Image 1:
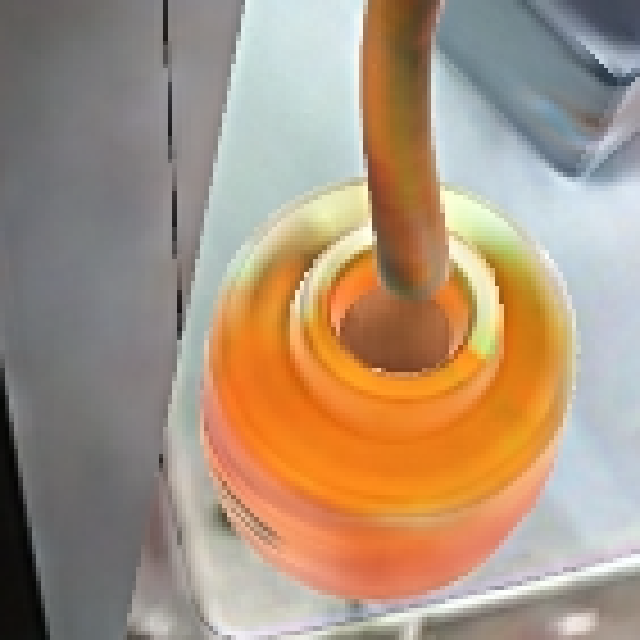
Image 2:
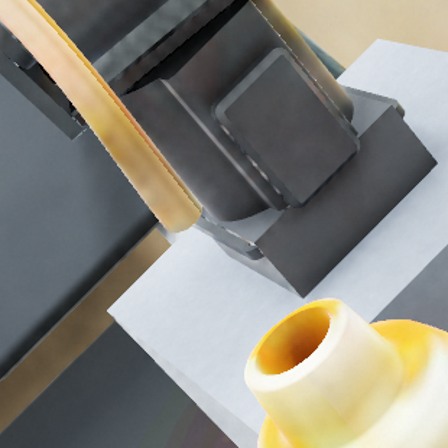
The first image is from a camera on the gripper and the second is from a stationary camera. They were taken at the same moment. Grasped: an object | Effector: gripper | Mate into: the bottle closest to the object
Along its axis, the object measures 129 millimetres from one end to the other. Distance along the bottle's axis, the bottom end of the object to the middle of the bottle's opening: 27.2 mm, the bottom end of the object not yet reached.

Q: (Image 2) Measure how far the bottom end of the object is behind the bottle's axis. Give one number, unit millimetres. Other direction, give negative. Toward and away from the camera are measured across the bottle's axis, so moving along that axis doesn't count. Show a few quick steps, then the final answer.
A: Image 2: leading end at [187, 220], bottle at [292, 341]
Image 1: leading end at [412, 270], bottle at [401, 306]
Let g be the gap along the axis, d the offset away from image 2's camera, and s the offset to the right in image 2
s ≈ 0.5 mm
In image 2 it looks 25.2 mm out along the axis: 0.88 g + 0.48 d = 25.2
In image 1 it looks 3.6 mm out along the axis: 0.22 g - 0.93 d - 0.3 s = 3.6
Solving: g = 27.3 mm, d = 2.4 mm
So: 2.4
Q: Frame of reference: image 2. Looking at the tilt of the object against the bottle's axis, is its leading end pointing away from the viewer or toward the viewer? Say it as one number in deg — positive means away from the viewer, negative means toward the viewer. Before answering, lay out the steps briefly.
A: If it were straight, the object would be seen about 67° from end-on
It's seen about 59° from end-on
Its back end leans 67 - 59 = 8° toward the viewer, so its leading end points away from the viewer
So: 8
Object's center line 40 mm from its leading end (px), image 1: [437, 77]
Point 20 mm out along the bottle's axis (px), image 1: [410, 262]
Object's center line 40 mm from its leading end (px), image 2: [22, 47]
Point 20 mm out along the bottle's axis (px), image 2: [217, 258]
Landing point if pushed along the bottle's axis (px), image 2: [290, 334]
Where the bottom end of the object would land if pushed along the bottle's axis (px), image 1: [400, 330]
